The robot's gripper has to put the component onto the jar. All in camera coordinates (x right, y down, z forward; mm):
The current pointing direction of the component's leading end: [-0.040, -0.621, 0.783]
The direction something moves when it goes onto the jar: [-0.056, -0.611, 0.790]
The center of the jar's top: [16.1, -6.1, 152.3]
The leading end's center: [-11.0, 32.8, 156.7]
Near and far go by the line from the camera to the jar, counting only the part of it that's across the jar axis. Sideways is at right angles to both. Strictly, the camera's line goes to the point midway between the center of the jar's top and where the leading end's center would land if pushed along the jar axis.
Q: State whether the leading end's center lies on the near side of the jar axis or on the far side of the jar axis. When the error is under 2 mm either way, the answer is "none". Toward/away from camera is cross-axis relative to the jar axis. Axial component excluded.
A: Far side
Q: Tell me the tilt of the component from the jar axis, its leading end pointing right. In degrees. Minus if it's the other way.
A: 1
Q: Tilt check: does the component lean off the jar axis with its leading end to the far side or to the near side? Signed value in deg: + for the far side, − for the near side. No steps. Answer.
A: -1
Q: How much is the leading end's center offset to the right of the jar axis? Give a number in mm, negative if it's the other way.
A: -30.9
